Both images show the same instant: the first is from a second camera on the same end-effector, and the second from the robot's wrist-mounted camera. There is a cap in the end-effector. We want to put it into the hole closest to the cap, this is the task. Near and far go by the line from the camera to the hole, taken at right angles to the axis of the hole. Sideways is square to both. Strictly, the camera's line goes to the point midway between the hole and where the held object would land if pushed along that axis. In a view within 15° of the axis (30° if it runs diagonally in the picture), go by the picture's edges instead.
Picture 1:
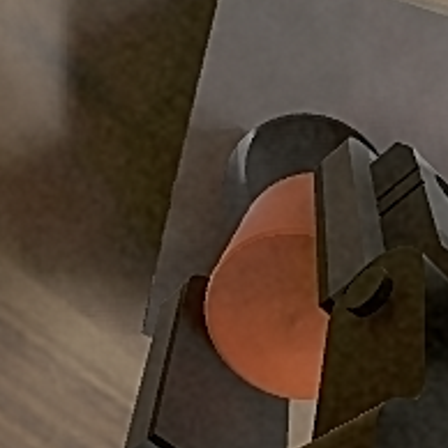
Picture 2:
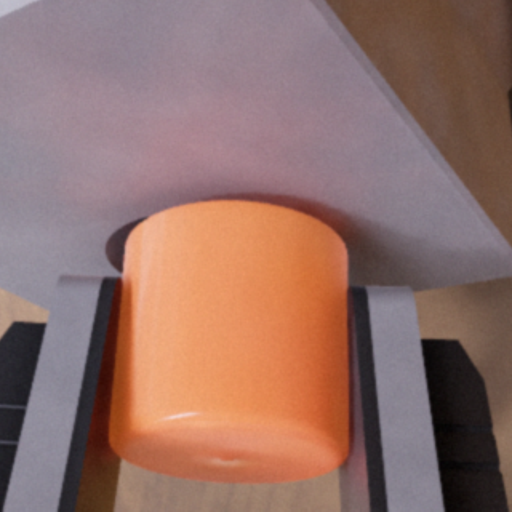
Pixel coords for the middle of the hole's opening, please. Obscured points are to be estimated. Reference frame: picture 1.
[306, 198]
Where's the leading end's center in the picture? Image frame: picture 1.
[321, 252]
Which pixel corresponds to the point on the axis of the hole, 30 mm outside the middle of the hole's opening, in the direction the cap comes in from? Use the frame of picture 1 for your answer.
[264, 264]
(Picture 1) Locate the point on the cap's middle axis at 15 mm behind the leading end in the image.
[307, 291]
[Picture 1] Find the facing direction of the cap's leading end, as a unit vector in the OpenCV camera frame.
[0.22, -0.44, 0.87]
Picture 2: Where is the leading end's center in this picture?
[235, 256]
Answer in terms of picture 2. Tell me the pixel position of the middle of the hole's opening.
[211, 259]
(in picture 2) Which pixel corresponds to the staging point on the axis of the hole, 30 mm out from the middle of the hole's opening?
[198, 492]
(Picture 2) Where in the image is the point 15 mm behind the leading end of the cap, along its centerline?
[230, 372]
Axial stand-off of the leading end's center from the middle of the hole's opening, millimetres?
3 mm
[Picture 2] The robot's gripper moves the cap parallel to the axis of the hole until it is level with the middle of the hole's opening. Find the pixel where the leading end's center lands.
[236, 234]
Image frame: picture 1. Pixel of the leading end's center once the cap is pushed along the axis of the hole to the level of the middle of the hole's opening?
[324, 246]
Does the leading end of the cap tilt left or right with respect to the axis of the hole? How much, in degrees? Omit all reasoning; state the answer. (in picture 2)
0°
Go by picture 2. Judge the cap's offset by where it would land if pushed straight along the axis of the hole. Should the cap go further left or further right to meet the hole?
left
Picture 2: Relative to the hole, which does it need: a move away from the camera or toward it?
away
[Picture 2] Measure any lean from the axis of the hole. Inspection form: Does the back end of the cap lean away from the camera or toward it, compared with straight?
The back end leans 3° toward the camera.
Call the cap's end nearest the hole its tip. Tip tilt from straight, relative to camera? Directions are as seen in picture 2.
3° away from the camera.
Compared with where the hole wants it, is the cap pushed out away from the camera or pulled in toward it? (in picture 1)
Pushed out
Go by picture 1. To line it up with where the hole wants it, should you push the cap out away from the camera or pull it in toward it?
Pull in
